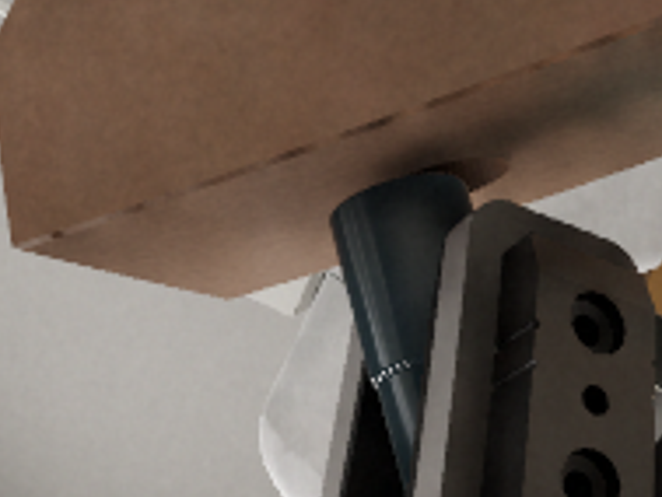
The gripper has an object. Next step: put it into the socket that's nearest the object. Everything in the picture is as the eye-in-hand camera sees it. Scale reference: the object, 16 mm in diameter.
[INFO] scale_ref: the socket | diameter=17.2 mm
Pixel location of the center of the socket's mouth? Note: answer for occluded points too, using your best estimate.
(440, 184)
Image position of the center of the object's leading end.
(397, 203)
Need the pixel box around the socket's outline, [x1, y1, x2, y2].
[370, 156, 510, 209]
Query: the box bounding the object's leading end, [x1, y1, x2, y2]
[327, 171, 466, 233]
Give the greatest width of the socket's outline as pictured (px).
145
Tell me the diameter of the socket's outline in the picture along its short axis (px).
37
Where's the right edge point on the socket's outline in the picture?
(510, 165)
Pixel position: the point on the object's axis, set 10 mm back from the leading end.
(420, 286)
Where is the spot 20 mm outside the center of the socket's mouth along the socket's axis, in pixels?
(484, 345)
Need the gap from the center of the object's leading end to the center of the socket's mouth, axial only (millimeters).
3.1
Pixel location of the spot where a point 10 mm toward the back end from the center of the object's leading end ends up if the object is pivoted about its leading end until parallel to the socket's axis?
(419, 288)
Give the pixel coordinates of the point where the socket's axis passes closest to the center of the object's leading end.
(447, 208)
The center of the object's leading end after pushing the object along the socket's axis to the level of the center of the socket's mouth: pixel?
(391, 178)
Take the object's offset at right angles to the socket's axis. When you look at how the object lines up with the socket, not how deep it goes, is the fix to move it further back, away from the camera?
Yes
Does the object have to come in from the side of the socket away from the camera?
No
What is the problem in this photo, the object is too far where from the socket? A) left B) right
A
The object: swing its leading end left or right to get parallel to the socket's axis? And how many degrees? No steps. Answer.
1° right
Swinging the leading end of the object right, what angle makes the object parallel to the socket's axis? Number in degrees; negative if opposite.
1
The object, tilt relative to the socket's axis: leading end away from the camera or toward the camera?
Away
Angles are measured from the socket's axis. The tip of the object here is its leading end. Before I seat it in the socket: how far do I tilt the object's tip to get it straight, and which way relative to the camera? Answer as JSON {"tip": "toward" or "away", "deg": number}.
{"tip": "toward", "deg": 6}
